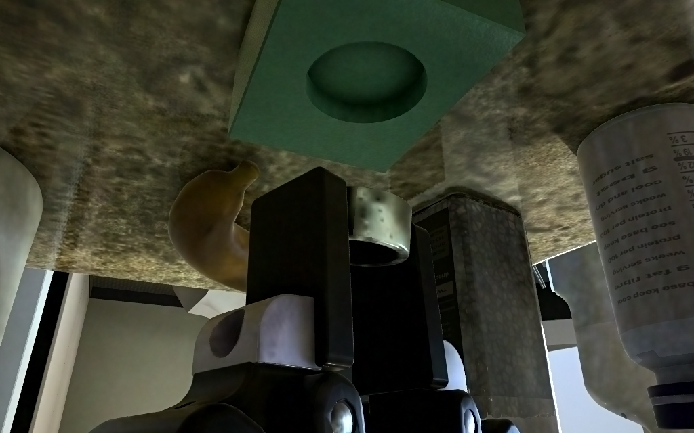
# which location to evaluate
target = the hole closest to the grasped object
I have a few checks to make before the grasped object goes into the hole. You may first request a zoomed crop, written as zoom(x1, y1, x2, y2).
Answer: zoom(240, 20, 540, 320)
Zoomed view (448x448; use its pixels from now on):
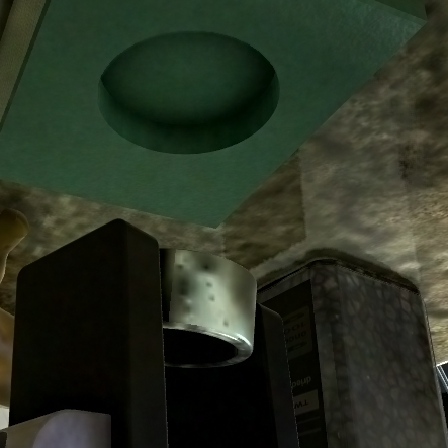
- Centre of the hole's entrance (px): (188, 99)
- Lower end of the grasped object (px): (177, 278)
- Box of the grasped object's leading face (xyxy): [100, 246, 256, 304]
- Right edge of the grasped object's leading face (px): (256, 285)
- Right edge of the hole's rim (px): (279, 97)
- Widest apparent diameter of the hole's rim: 183 px
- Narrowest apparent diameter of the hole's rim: 122 px
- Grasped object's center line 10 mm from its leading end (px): (171, 341)
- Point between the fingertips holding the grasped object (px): (160, 288)
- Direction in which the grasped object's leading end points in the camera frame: [0.10, -0.94, 0.33]
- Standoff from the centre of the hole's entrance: 30 mm
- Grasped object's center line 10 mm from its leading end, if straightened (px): (178, 340)
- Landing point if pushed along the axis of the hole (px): (175, 117)

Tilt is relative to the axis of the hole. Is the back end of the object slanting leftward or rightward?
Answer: It slants leftward.

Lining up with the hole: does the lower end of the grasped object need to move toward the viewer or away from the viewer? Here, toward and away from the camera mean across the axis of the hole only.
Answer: Toward

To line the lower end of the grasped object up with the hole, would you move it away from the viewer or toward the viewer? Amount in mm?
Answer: Toward, 4 mm

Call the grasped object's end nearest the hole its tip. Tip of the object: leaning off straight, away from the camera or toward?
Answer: Toward

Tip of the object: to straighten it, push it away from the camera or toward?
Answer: Away
